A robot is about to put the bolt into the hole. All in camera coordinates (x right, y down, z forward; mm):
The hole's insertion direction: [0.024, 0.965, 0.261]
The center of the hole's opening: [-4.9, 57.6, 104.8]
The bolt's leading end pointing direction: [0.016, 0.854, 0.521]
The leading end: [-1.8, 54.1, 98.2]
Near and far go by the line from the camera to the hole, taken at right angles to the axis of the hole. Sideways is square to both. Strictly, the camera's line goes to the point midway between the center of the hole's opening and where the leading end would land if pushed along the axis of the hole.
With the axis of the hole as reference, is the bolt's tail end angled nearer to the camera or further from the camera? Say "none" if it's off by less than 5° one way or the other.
Nearer

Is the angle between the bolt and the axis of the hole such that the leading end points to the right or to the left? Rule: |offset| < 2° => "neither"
neither

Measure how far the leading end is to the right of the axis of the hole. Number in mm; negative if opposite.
+3

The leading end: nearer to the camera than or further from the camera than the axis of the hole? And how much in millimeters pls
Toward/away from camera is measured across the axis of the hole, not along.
6 mm nearer
